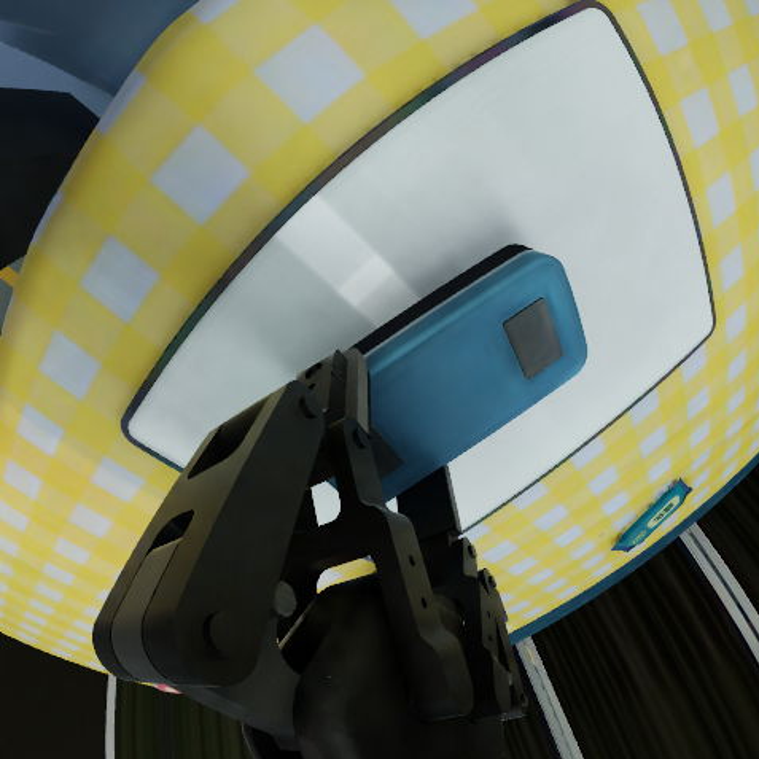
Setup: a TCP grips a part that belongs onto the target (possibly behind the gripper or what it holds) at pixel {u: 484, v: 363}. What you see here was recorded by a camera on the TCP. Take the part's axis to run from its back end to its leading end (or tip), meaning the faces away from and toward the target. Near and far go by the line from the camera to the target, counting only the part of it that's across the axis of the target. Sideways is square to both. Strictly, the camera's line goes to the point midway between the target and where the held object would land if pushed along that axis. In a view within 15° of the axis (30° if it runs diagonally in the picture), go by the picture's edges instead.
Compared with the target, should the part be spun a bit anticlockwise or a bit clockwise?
anticlockwise
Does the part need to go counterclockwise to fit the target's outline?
Yes
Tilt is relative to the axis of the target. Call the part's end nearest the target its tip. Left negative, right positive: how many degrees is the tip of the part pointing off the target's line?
-5°
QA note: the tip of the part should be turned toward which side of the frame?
Right
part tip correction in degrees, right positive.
5
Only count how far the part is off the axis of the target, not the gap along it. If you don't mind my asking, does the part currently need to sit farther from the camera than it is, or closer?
farther
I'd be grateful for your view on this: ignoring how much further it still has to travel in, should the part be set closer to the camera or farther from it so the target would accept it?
farther
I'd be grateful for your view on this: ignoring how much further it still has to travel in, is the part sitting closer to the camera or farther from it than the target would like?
closer
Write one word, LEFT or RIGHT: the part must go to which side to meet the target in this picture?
RIGHT
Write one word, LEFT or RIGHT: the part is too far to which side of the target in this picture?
LEFT
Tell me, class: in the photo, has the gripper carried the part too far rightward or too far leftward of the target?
It has carried it too far leftward.
